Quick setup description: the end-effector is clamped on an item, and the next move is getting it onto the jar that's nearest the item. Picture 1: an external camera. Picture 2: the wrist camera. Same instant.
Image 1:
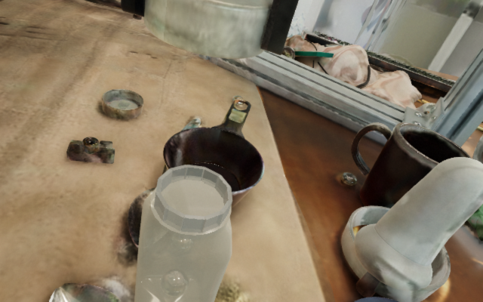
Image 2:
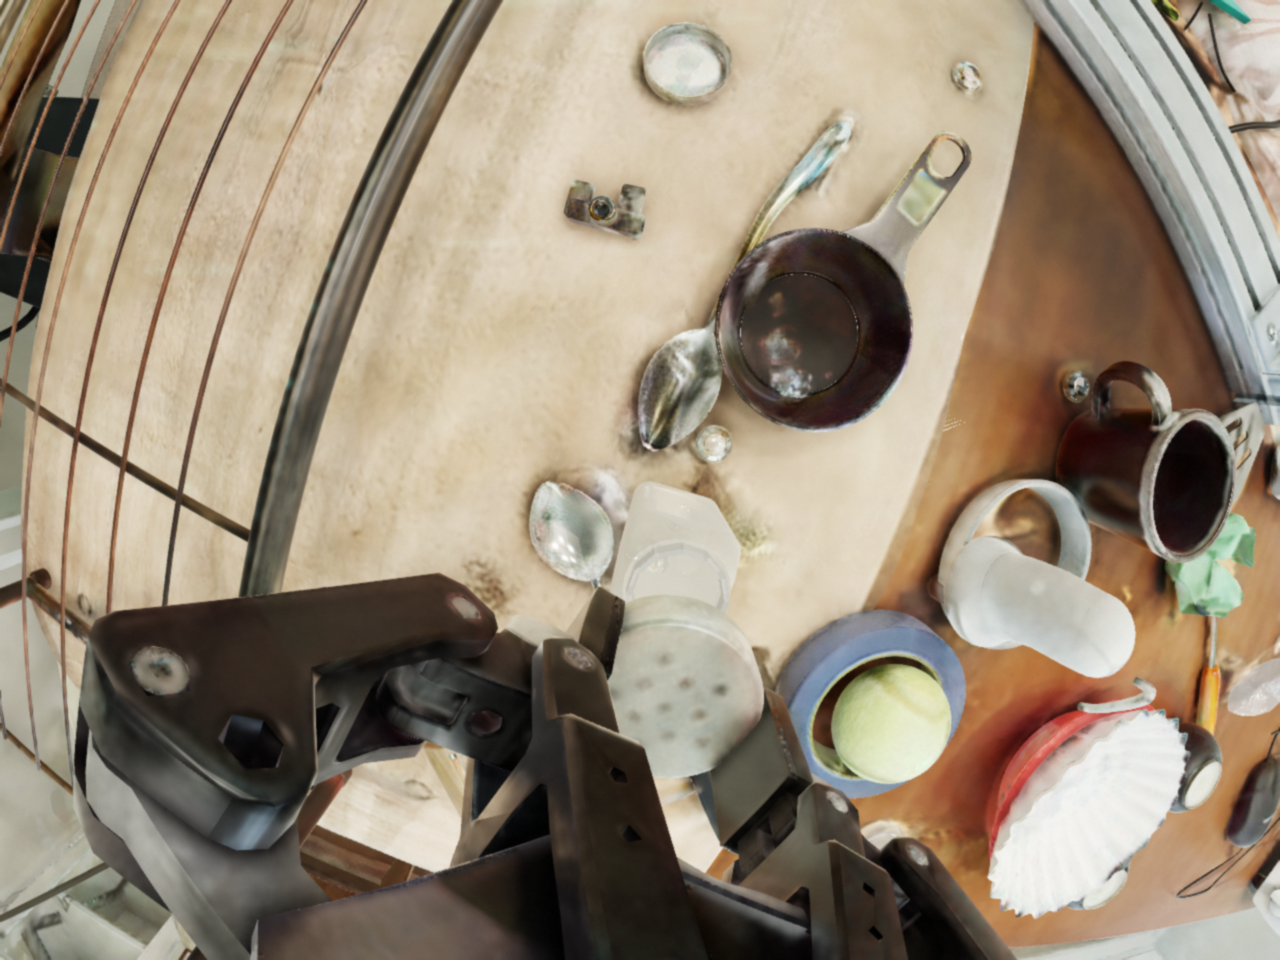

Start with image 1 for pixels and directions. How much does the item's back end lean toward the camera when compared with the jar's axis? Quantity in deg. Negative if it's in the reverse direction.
1

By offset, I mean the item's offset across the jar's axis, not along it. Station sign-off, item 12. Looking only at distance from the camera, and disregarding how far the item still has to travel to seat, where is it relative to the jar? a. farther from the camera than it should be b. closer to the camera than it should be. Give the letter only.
a

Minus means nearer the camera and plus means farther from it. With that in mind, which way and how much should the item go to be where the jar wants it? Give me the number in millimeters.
-3.3 mm

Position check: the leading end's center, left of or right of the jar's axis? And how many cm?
Left, 0.81 cm
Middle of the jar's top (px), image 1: [195, 189]
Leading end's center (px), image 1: [206, 34]
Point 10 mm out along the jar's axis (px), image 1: [199, 173]
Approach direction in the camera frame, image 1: [-0.25, 0.78, 0.57]
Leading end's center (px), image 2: [667, 672]
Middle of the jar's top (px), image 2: [678, 598]
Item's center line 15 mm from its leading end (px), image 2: [667, 704]
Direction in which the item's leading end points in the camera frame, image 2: [0.03, -0.17, 0.98]
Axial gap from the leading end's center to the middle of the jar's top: 6.86 cm
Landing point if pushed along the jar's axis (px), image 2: [660, 580]
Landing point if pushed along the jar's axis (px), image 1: [178, 181]

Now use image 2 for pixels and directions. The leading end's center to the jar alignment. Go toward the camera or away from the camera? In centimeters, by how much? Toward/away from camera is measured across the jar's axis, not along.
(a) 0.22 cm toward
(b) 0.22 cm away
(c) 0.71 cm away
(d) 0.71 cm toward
c

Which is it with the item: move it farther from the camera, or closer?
Move it farther from the camera, 7.1 mm.
